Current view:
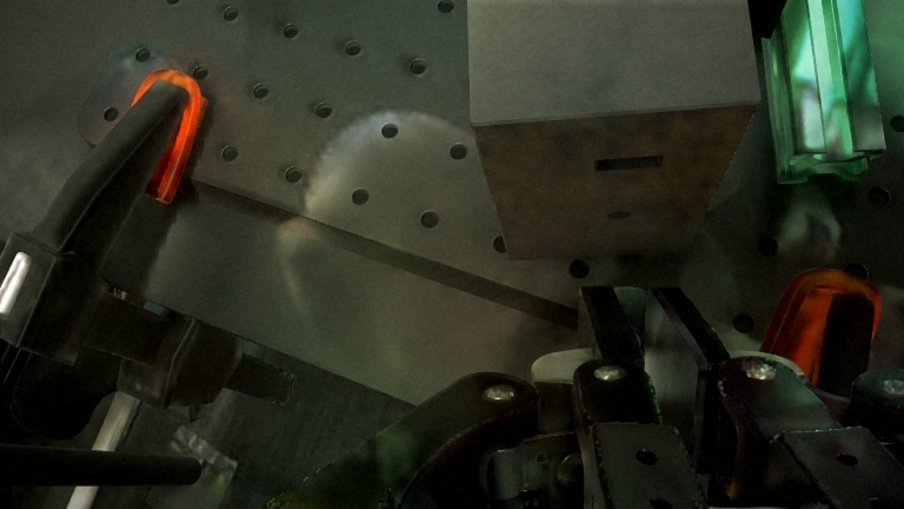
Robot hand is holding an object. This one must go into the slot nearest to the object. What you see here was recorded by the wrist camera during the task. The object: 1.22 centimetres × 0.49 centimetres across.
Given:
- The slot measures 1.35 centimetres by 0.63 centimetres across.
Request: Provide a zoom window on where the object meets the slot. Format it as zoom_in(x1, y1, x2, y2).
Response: zoom_in(470, 130, 710, 370)
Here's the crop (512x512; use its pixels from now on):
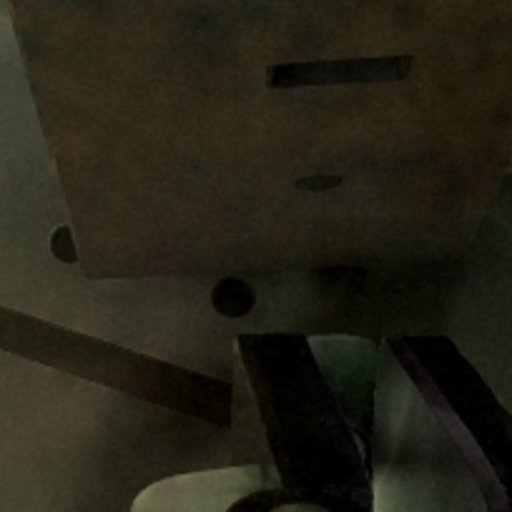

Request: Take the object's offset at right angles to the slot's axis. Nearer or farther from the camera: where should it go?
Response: nearer

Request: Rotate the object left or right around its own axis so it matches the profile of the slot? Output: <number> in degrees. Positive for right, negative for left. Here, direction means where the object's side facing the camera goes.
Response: -12

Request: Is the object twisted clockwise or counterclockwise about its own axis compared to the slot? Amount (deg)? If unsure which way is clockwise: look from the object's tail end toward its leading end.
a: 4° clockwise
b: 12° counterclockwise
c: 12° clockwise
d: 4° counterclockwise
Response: c

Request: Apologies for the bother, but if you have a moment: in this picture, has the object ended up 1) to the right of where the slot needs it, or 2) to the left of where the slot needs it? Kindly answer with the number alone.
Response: 2

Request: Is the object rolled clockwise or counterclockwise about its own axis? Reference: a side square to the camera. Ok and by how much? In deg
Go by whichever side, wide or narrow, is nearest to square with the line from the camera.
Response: 16° clockwise

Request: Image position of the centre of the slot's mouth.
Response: (337, 72)

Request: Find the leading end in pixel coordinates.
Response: (324, 338)

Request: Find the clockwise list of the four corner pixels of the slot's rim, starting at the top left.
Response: (273, 65), (407, 55), (400, 79), (271, 88)

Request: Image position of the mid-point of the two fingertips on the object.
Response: (340, 422)

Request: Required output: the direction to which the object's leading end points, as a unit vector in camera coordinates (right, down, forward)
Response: [-0.02, -0.97, 0.23]

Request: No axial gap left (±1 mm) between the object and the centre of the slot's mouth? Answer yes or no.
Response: no

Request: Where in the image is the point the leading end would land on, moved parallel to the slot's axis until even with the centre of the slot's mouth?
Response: (305, 101)

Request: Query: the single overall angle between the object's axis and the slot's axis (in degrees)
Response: 3
